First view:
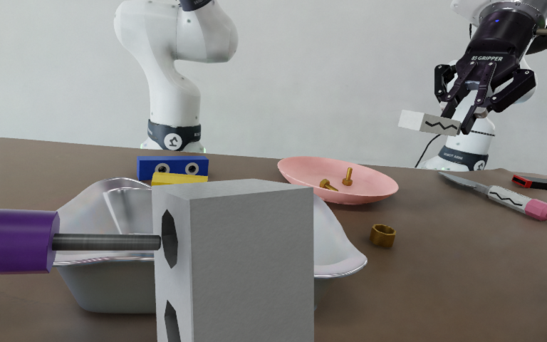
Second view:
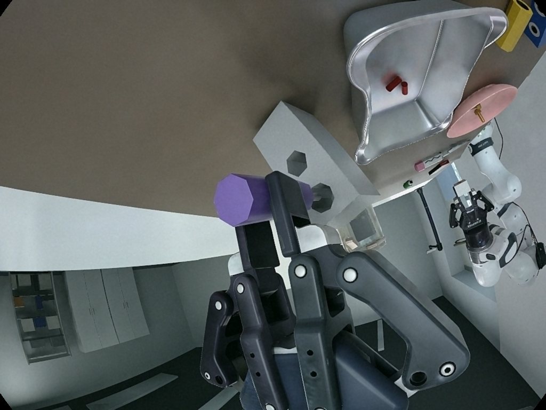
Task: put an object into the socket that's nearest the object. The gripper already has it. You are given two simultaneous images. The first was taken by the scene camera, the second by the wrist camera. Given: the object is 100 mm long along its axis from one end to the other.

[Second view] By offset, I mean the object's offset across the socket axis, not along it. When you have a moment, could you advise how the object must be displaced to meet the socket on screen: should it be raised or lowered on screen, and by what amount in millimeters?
Lowered, 1.0 mm
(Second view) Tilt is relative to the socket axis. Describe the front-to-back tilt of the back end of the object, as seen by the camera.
Leaning toward the camera
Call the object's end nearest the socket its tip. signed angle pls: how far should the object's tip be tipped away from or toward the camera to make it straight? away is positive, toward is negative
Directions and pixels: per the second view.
-12.1°
